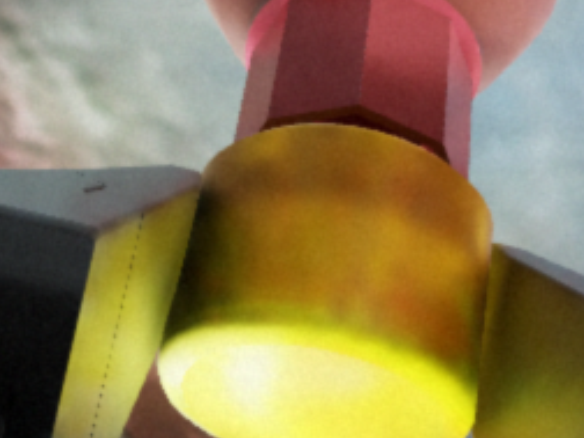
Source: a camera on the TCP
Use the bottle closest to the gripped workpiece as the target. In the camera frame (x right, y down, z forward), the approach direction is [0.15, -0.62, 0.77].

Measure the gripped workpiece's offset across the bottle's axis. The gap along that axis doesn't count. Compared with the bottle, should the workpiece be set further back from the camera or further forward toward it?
Further back

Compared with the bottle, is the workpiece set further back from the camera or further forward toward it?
Further forward

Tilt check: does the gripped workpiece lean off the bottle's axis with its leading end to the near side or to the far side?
near side

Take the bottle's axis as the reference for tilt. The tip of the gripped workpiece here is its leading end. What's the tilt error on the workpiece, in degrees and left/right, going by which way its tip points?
2° right

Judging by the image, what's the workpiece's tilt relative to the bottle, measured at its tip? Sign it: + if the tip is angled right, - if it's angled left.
2°

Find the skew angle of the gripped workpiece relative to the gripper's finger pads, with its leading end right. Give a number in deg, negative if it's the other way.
0

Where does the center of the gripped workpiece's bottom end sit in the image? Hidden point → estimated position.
[346, 200]

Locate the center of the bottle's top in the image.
[346, 193]

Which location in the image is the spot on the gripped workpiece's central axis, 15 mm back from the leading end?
[326, 314]

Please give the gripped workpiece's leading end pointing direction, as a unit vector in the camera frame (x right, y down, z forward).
[0.19, -0.76, 0.62]

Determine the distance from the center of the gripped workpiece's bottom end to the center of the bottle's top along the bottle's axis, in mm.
5.3

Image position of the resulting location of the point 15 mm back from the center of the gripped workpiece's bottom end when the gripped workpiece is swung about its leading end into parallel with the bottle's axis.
[334, 298]

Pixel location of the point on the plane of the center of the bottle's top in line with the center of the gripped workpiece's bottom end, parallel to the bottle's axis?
[350, 168]
